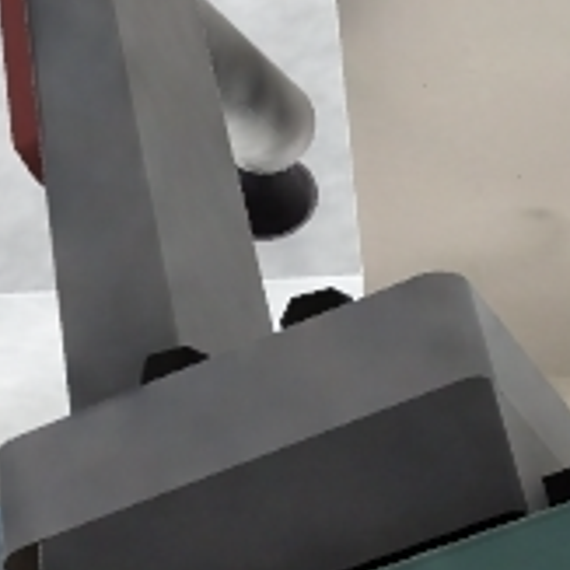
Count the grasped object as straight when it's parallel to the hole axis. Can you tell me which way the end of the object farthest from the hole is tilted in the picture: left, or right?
Left

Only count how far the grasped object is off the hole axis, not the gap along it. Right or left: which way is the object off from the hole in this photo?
It's off to the right.

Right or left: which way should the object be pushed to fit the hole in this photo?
It should be pushed to the left.

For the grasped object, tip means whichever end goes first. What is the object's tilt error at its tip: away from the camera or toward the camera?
The tip is off by 14° away from the camera.

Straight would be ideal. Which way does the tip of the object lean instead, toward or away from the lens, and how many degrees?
Away from the lens, 14°

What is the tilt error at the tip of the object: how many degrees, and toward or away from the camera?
14° away from the camera

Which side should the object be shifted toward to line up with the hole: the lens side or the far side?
the far side

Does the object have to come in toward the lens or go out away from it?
out
